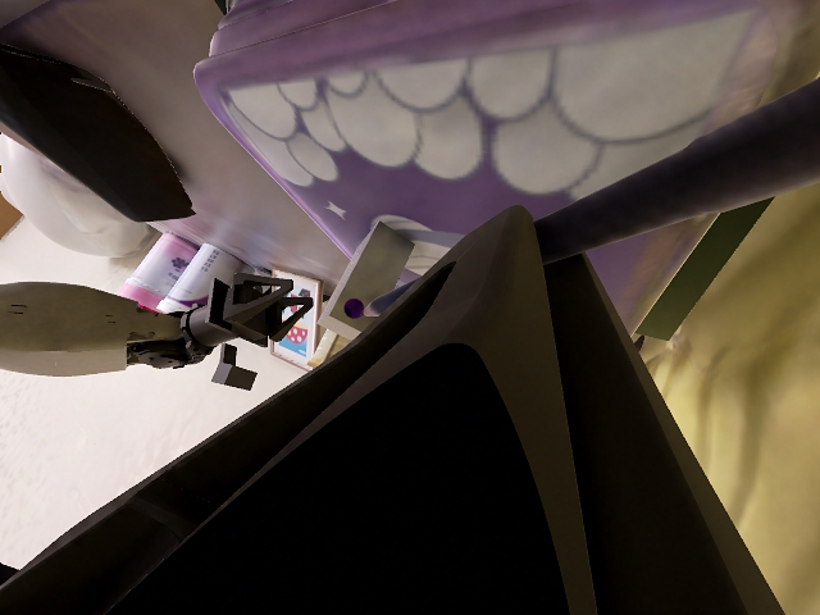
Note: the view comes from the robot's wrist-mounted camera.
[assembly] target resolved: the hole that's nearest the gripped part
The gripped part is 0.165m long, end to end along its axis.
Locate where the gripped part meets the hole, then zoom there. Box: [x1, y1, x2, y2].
[310, 240, 440, 370]
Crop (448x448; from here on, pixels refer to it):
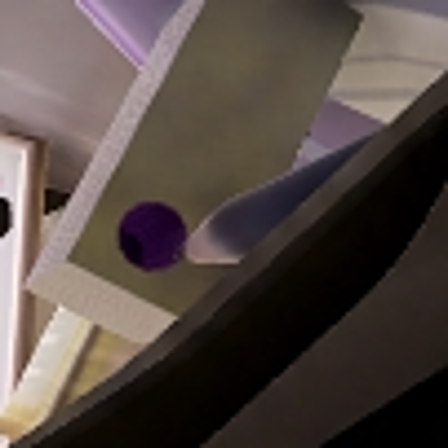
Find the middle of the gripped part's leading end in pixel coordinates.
(178, 256)
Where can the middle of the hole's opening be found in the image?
(153, 236)
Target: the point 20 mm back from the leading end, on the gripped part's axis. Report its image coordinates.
(233, 233)
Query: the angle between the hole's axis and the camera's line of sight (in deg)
15
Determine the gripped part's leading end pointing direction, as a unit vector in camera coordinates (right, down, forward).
[-0.44, 0.14, 0.88]
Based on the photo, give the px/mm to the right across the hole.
7.8
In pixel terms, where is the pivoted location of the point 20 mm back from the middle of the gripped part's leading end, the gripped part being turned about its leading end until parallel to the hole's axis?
(223, 237)
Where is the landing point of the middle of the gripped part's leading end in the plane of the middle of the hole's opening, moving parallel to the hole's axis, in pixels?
(174, 257)
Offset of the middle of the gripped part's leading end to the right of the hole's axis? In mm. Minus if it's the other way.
3
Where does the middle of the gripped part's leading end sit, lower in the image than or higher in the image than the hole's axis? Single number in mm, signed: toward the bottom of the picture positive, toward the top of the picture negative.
3
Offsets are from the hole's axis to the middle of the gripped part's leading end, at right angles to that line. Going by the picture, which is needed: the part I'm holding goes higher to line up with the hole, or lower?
higher
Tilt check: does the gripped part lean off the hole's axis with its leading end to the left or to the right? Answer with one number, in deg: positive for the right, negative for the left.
-3
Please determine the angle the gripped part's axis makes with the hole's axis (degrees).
3
